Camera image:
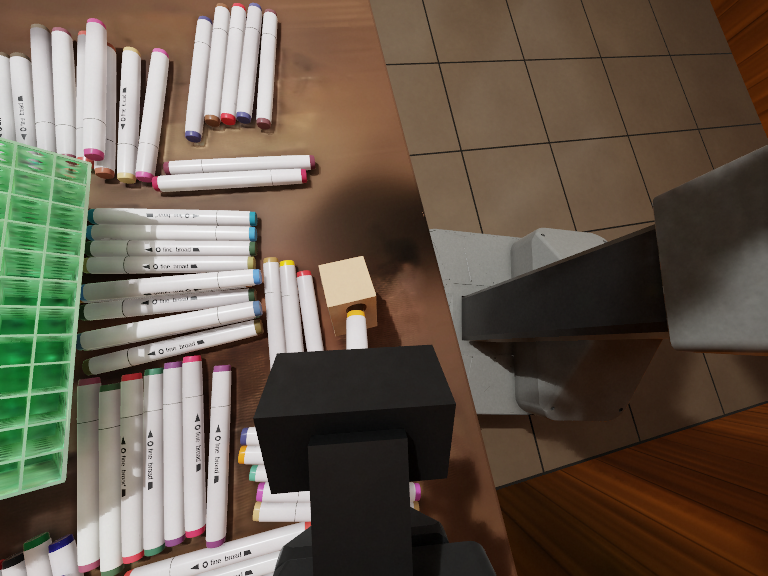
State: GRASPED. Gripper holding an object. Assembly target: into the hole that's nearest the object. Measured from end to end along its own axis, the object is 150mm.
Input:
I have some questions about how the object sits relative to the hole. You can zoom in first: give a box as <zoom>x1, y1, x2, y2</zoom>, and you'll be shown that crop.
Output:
<zoom>290, 270, 390, 370</zoom>
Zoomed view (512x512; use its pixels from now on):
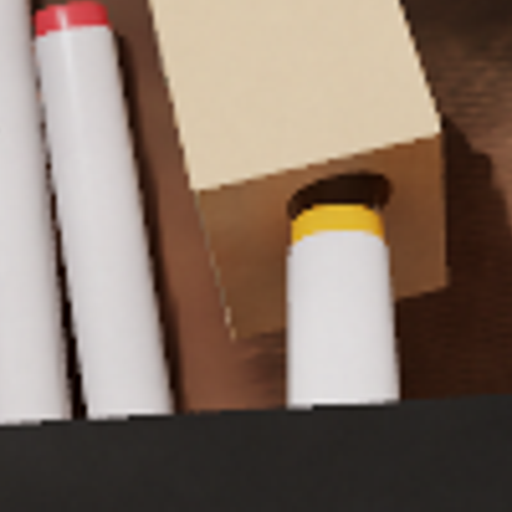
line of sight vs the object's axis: 57.3°
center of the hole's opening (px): (339, 200)
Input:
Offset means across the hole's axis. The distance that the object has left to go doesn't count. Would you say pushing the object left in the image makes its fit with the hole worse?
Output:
Yes
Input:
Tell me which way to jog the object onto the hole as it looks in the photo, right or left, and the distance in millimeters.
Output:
Right, 1.4 millimeters
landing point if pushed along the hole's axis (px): (334, 214)
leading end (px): (337, 224)
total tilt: 11.2°
